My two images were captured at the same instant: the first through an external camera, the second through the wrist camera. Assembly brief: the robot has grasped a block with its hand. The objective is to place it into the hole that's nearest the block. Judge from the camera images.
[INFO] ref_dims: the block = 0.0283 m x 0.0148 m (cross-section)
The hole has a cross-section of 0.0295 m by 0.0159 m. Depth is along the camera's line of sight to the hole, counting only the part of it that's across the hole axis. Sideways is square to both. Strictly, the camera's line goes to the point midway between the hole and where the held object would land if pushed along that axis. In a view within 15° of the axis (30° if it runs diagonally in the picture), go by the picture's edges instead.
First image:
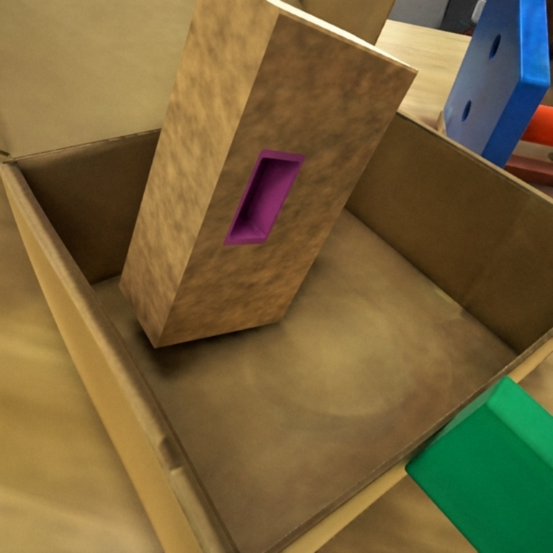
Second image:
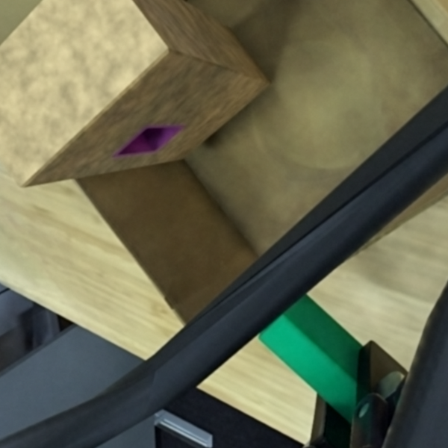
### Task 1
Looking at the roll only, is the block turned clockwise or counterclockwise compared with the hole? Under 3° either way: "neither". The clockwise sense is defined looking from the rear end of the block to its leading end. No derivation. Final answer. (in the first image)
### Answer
neither
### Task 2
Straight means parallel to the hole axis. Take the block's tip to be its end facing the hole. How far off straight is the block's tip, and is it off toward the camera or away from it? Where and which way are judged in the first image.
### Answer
10°, toward the camera
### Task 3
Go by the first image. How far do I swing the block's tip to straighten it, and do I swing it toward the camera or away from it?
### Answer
10°, away from the camera
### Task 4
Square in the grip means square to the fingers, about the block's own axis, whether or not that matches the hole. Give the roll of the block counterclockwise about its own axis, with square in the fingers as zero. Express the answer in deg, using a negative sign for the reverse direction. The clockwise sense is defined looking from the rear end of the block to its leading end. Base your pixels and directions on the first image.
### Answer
0
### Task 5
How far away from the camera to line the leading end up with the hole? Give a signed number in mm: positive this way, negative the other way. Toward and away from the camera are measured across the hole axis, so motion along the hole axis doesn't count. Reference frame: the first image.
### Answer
0
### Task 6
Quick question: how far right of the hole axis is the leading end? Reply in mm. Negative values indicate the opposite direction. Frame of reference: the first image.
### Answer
-5
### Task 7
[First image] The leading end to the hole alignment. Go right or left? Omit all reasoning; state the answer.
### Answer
Right
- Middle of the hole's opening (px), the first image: (263,201)
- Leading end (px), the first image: (452,422)
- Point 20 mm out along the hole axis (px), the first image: (300,238)
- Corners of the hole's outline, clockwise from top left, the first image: (262,157), (300,162), (264,238), (228,239)
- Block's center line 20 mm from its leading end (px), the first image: (529,499)
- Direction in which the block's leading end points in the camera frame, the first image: [-0.64, -0.67, 0.36]
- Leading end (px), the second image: (276,308)
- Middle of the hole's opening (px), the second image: (151,140)
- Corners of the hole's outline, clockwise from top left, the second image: (116,155), (147,128), (181,127), (155,150)
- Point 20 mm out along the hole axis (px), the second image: (182,180)
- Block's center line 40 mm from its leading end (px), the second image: (351,376)
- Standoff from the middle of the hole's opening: 83 mm
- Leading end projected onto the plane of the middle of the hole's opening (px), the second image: (152,143)
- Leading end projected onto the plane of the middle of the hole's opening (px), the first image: (253,212)
